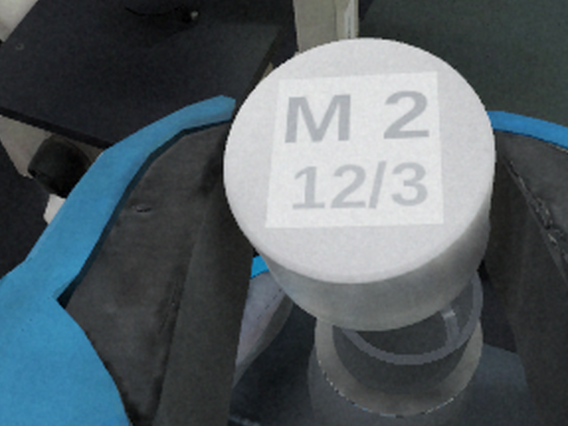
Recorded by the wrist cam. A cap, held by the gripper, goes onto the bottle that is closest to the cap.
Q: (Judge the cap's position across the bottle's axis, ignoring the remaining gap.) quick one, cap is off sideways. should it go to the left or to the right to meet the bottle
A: to the right
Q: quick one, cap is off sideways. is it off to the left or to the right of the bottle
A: to the left
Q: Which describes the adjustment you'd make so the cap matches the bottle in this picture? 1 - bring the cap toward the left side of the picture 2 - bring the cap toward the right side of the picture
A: 2
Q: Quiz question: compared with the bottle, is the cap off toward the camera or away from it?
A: Toward it
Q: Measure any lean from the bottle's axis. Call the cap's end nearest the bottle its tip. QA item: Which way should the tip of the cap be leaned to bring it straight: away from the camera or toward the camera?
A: The tip should be leaned 11° toward the camera.
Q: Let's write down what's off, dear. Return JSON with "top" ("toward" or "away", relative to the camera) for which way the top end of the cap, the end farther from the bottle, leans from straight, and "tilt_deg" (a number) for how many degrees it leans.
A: {"top": "toward", "tilt_deg": 11}
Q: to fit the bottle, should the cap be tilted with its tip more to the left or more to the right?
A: left
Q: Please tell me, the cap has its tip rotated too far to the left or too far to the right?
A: Too far to the right.
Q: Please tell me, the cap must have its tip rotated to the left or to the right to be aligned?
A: To the left.
